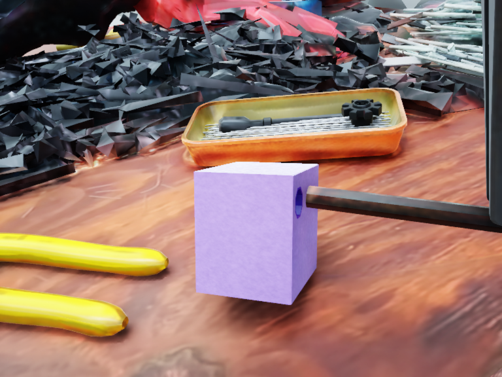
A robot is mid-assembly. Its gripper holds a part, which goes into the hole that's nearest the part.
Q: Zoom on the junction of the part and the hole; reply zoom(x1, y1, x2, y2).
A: zoom(290, 120, 420, 250)
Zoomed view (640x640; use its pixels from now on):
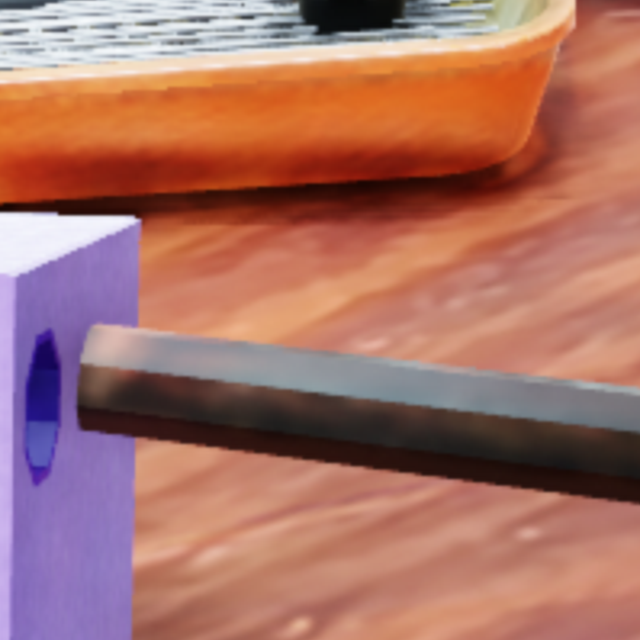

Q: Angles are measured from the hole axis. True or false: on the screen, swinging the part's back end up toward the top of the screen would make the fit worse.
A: False

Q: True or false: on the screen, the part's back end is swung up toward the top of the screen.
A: False

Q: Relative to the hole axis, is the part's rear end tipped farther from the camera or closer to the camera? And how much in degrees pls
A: 2° farther

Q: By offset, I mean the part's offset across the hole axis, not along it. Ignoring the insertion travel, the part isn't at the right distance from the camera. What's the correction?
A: Move it farther from the camera.

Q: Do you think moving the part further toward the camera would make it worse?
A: Yes
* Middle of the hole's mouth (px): (43, 407)
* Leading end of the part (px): (87, 376)
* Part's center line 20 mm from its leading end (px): (377, 412)
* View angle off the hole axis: 77°
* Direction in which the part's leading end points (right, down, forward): [-0.95, -0.12, 0.30]
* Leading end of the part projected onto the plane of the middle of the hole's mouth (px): (39, 373)
